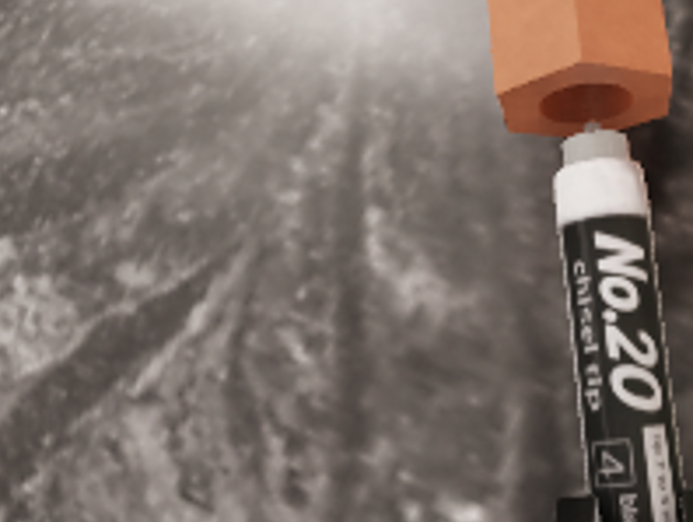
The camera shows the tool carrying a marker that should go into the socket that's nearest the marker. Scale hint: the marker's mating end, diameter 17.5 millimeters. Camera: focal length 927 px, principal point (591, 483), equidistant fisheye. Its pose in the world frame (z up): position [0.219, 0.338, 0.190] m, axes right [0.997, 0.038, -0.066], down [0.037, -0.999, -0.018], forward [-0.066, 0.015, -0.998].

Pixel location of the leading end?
(591, 121)
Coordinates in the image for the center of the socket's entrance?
(586, 104)
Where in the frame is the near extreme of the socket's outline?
(583, 83)
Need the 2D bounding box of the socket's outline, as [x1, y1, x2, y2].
[538, 83, 634, 123]
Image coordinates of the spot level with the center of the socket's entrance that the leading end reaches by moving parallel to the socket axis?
(590, 105)
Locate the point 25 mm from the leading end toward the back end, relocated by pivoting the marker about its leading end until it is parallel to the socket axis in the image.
(605, 242)
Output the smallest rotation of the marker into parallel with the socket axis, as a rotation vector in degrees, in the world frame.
[-4, -1, 0]
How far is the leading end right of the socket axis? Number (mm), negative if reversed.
1
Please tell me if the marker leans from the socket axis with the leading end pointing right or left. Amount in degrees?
0.5 degrees left
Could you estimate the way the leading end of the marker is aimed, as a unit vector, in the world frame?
[-0.15, 0.99, 0.07]
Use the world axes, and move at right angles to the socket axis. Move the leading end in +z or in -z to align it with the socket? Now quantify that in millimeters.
1 mm +z
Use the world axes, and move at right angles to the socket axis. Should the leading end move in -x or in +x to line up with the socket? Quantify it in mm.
1 mm -x
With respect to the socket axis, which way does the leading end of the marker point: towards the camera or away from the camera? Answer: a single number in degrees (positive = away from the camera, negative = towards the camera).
-4.1
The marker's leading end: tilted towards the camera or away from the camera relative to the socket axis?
Towards
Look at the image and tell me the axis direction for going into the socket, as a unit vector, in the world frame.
[-0.14, 0.99, 0.00]
